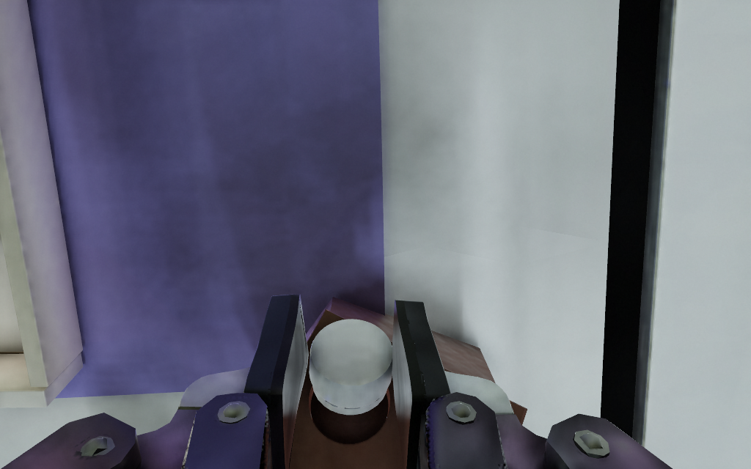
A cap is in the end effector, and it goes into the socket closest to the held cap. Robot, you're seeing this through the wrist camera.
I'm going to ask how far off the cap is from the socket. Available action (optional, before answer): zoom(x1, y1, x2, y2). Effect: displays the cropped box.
zoom(260, 280, 430, 450)
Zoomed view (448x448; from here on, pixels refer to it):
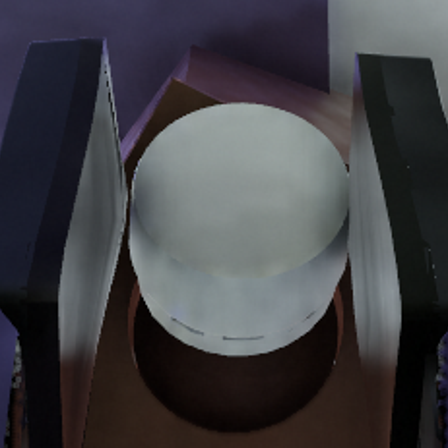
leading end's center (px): [238, 265]
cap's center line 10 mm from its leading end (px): [241, 206]
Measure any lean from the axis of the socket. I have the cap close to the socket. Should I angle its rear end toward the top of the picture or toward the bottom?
Bottom
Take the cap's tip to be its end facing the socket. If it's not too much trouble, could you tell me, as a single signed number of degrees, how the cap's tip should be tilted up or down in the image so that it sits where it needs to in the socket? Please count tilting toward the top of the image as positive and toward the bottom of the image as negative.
+22°
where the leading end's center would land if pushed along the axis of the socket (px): [237, 282]
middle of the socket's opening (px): [236, 317]
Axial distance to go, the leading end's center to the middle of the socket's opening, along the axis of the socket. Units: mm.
Hard to tell from nearly end-on: probably 0 to 13 mm. A side view would settle it.
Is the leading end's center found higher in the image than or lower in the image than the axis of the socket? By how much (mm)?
higher, 3.7 mm
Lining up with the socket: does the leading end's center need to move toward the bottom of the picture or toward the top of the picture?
down
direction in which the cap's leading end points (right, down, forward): [-0.07, 0.77, 0.64]
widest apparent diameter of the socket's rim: 223 px
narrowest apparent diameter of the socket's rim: 214 px
